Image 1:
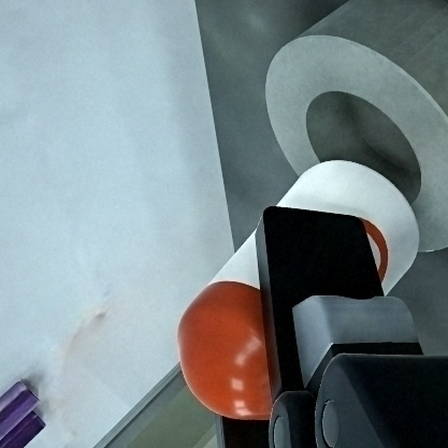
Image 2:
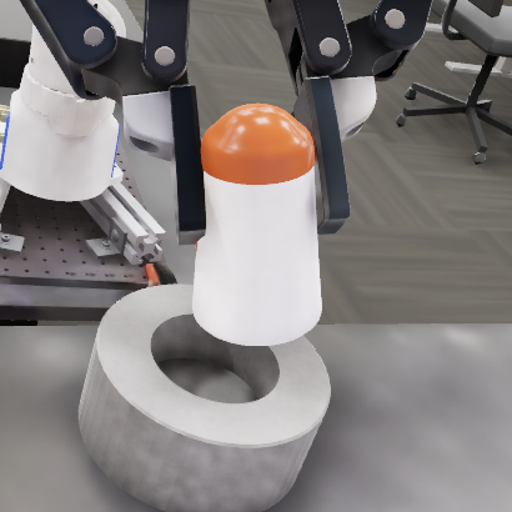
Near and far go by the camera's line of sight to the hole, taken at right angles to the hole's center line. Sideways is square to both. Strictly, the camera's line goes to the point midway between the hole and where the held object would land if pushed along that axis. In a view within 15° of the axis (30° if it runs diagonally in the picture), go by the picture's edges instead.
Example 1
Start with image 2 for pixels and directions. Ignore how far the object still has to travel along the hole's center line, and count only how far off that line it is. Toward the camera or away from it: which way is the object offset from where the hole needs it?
Away
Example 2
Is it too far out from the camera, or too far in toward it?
Too far out from the camera, 12.1 mm.
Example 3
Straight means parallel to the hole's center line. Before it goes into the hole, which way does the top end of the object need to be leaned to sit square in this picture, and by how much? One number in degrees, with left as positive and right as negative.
-16°
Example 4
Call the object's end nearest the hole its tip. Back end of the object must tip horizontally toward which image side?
Right
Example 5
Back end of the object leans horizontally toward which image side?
Left
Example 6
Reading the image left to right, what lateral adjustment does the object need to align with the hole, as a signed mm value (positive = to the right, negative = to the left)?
-6.7 mm
